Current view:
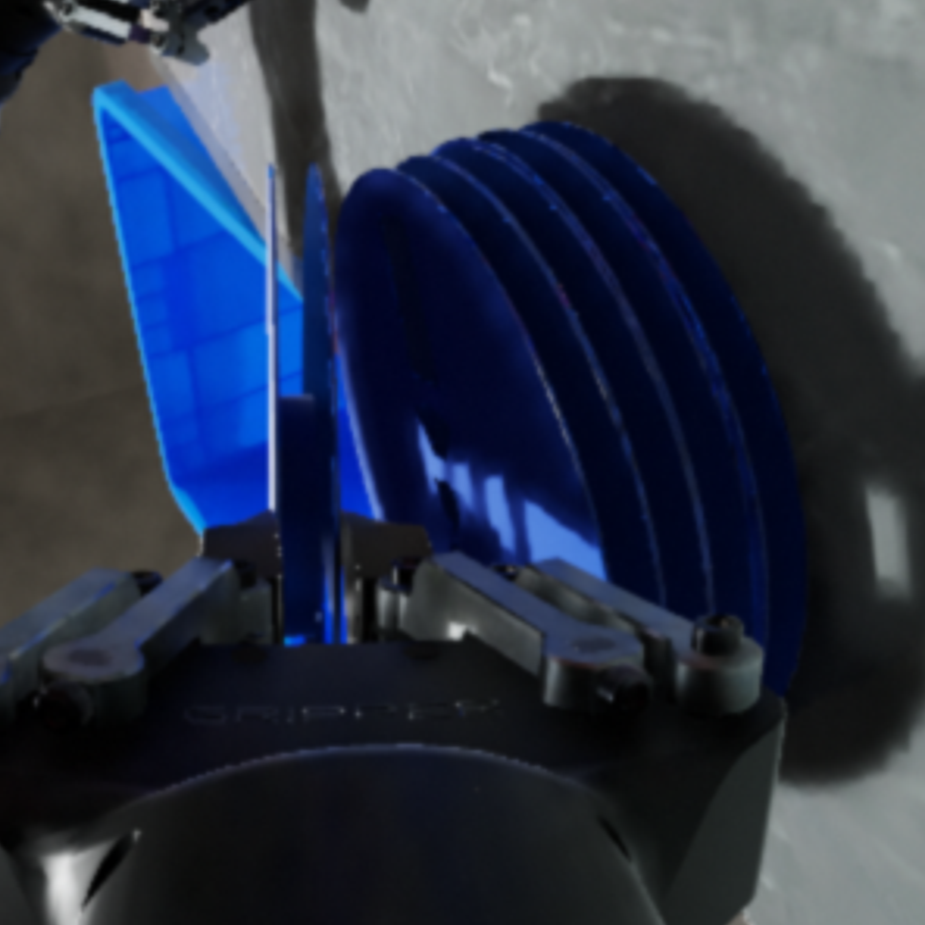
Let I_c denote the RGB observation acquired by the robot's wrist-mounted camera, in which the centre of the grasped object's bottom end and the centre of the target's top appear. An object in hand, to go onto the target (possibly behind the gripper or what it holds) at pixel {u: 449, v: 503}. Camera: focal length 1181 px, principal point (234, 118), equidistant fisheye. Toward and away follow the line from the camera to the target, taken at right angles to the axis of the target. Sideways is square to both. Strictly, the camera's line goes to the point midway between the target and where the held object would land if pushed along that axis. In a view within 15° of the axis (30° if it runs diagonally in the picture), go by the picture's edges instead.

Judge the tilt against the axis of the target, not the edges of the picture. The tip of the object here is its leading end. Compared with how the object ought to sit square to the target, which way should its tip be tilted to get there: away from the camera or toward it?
Away from the camera
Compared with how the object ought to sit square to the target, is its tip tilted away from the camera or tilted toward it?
Toward it
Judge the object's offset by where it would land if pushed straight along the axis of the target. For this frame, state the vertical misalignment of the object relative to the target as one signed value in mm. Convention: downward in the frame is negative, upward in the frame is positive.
+7 mm
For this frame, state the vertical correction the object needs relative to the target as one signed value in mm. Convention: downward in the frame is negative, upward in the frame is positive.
-7 mm
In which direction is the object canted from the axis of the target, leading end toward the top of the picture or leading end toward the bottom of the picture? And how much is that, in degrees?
16° down
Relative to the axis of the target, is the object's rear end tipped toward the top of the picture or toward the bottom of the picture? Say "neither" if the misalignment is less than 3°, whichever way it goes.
Up
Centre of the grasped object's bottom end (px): (318, 515)
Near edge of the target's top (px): (576, 465)
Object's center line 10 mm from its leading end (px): (278, 516)
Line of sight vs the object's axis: 87°
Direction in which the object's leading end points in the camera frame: [1.00, -0.01, -0.02]
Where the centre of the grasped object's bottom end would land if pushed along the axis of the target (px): (442, 477)
